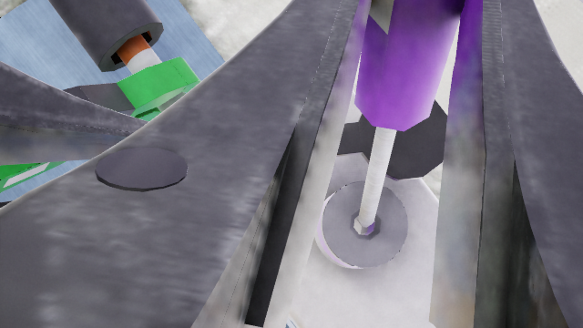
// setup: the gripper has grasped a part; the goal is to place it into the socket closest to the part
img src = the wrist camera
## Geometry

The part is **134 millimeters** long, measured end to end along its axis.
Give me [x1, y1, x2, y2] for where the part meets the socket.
[310, 160, 410, 260]
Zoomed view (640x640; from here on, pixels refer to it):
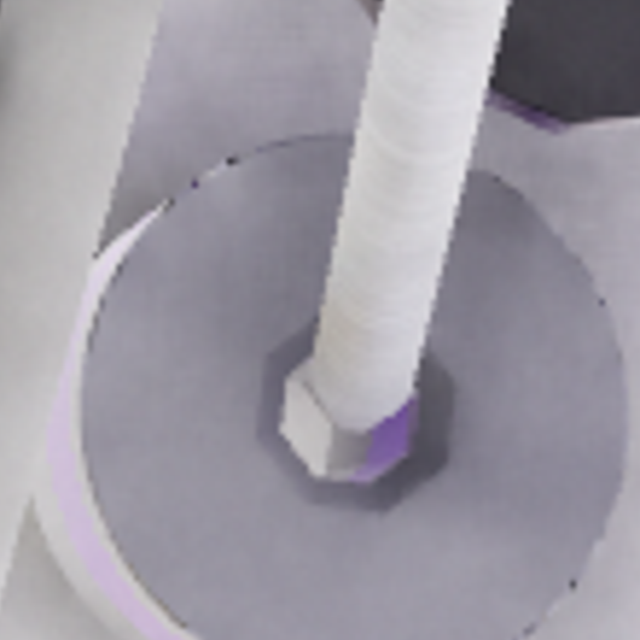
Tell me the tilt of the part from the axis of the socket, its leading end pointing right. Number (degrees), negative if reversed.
+4
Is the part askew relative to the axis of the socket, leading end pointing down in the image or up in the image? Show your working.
Leading end at (354, 407)
30 mm back along its center line: (416, 127)
If it were straight, that would be at (483, 362)
The difference has a component of 238.9 px up in the image
At about 23.21 px/mm, that's 238.9 / 23.21 = 10.3 mm
Its rear end leans asin(10.3 / 30) = 20° that way, so its leading end points down in the image
Answer: Down
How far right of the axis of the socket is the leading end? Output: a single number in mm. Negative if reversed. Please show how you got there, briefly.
Leading end at (354, 407), socket at (356, 411)
Gap along the axis ≈ 2.3 mm
Pushed straight in, it lands at (346, 410)
Its miss has a component of 10.6 px left
Scale that way ≈ 19.72 px/mm
Offset = 10.6 / 19.72 = 0.5 mm
Answer: -0.5
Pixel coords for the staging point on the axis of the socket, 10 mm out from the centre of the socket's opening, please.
(395, 397)
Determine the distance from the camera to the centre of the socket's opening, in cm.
22.5 cm
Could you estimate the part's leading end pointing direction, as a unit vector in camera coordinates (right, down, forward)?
[0.00, 0.48, 0.88]
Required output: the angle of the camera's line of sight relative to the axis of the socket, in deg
11 degrees
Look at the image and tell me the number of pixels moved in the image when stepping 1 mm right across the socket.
19.7
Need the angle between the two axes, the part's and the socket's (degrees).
21 degrees
